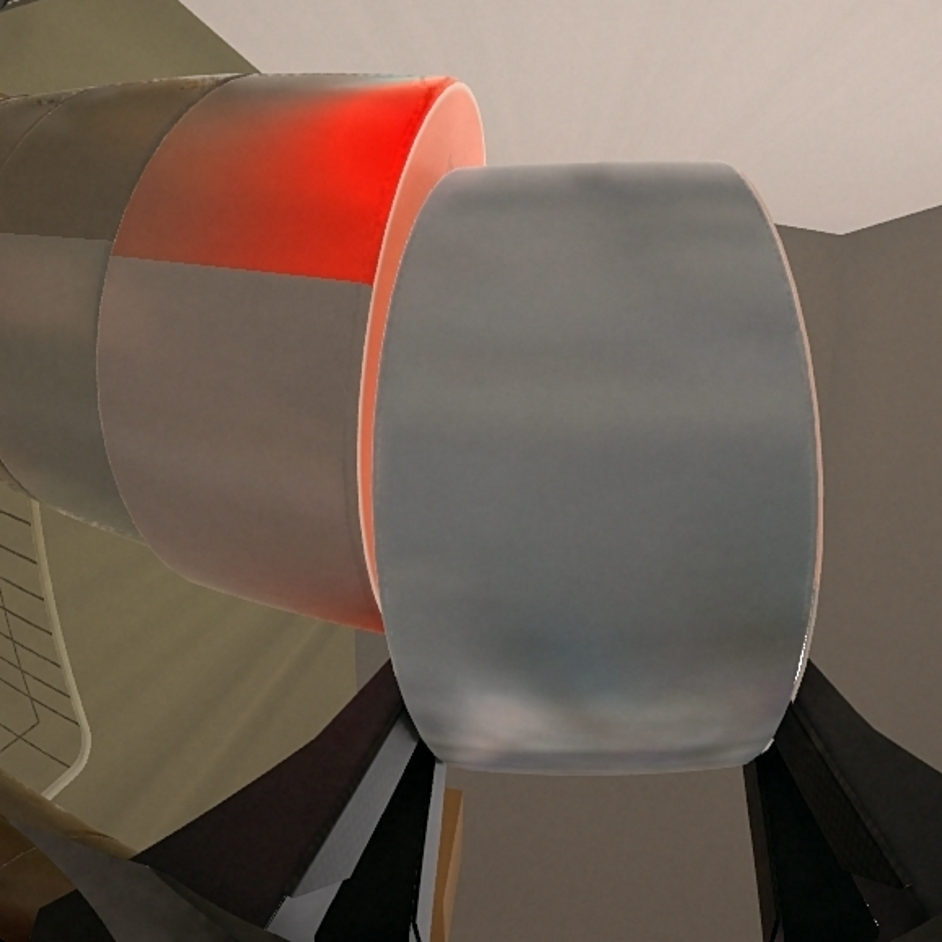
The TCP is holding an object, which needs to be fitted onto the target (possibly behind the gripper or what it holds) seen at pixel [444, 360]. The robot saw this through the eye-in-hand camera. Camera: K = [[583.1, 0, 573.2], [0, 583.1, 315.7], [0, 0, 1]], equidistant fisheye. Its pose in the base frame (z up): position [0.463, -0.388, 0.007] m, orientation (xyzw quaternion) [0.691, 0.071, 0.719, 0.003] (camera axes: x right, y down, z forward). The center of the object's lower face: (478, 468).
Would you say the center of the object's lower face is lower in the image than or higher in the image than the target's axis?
Lower
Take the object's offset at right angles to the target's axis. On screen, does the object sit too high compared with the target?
No
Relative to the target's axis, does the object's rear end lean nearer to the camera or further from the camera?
Nearer
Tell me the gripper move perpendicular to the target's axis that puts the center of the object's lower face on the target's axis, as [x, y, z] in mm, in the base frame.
[11.0, 22.8, 0.0]
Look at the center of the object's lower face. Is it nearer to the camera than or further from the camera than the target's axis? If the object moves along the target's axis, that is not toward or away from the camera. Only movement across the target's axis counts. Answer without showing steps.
Nearer
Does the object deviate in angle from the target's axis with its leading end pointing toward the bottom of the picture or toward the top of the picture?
Down
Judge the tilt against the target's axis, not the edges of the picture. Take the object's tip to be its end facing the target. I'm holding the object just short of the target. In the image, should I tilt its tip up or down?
Up
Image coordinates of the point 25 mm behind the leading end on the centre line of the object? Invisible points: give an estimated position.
(592, 468)
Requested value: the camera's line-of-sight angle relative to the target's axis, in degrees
80
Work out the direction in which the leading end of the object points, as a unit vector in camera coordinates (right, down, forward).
[-1.00, 0.02, 0.04]
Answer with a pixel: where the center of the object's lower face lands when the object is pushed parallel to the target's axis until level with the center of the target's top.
(426, 461)
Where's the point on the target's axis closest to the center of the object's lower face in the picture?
(493, 366)
